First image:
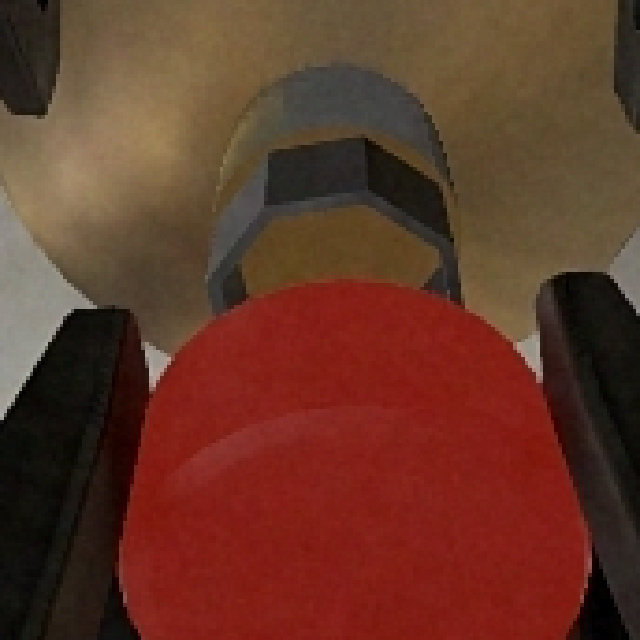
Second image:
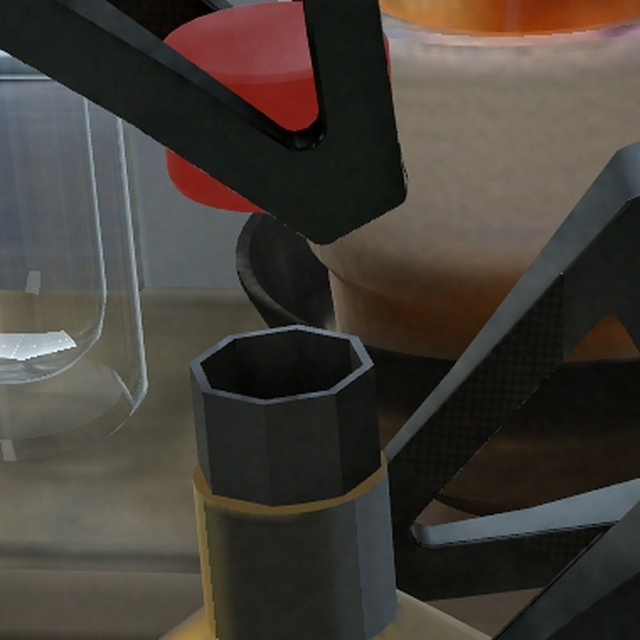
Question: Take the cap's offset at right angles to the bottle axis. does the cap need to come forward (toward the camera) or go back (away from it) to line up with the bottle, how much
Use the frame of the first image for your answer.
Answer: back, 2.5 mm

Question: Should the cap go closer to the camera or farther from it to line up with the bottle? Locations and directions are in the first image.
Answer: Farther

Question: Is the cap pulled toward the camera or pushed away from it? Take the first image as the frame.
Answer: pulled
